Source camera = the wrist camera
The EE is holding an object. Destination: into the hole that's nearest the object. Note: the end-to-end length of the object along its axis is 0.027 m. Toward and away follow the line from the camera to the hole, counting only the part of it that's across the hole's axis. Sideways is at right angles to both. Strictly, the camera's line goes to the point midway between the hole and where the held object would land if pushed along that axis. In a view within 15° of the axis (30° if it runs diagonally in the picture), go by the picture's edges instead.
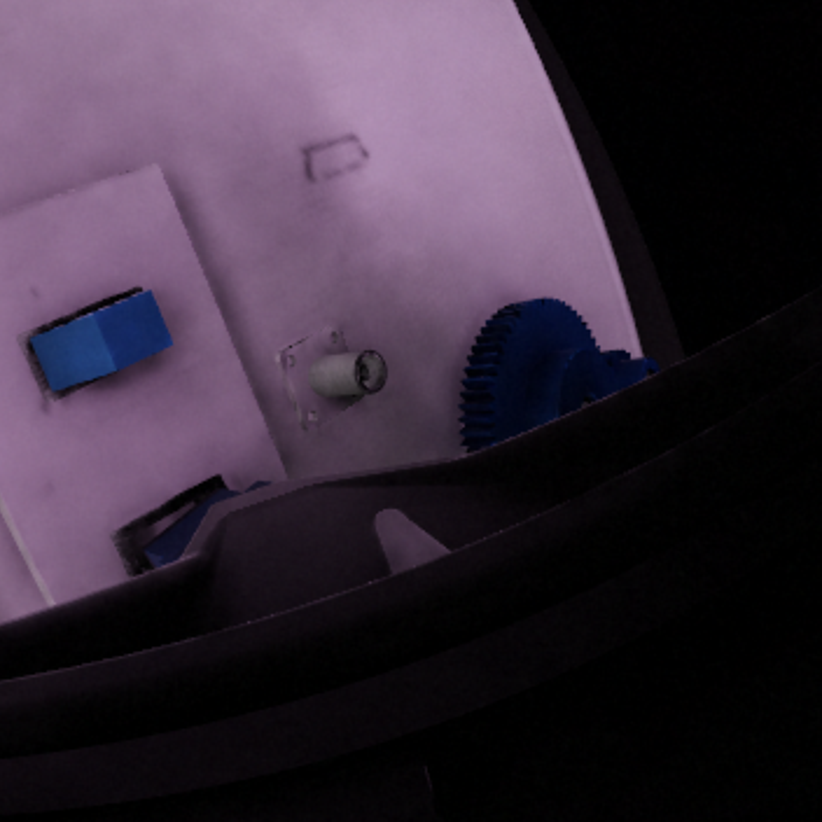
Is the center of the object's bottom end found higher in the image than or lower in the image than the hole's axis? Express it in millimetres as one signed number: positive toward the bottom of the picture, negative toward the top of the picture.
-0.5

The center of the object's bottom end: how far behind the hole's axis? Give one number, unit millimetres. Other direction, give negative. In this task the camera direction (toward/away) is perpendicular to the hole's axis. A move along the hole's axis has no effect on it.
0.1

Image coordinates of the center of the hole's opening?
(183, 538)

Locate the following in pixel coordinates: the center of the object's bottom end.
(192, 537)

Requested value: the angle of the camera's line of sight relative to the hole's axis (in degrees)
28 deg

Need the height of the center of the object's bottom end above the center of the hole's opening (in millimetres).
3.0 mm

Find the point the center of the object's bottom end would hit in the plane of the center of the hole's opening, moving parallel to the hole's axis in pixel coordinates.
(185, 535)
